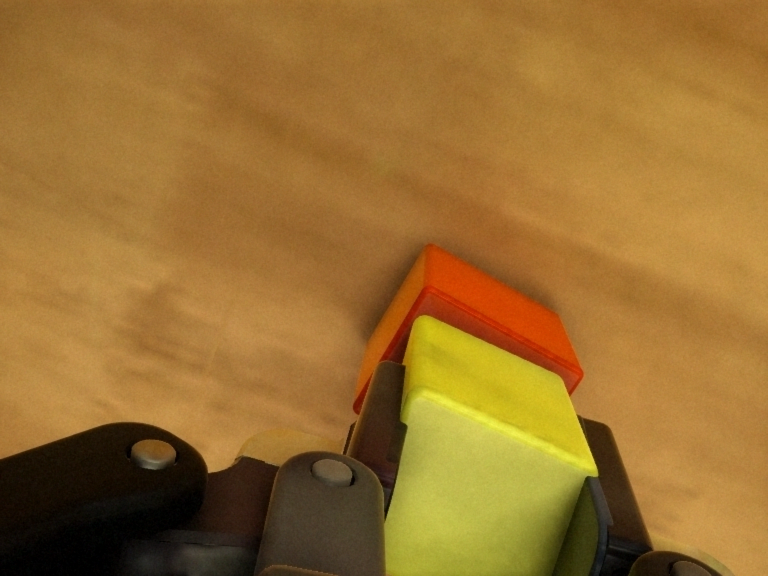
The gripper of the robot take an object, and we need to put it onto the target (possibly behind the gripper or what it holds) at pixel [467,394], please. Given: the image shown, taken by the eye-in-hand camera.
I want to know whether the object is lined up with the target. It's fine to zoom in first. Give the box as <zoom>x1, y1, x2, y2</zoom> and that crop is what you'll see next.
<zoom>270, 106, 740, 576</zoom>
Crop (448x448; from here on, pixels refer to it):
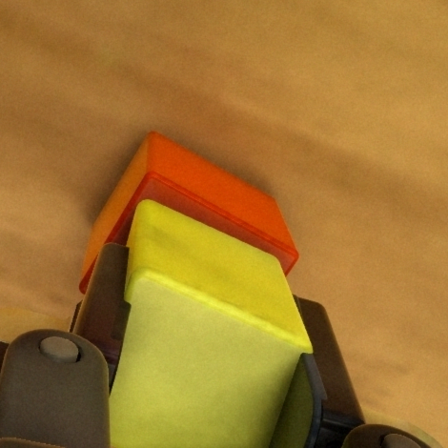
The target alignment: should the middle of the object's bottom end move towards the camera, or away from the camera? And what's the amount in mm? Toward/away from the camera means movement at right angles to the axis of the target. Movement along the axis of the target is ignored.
towards, 4 mm
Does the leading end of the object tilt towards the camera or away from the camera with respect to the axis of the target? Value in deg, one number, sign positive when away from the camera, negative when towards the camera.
1
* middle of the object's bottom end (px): (189, 296)
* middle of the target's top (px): (187, 274)
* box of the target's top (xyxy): [74, 169, 304, 372]
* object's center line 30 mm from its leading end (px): (195, 380)
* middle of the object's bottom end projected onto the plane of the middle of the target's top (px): (189, 292)
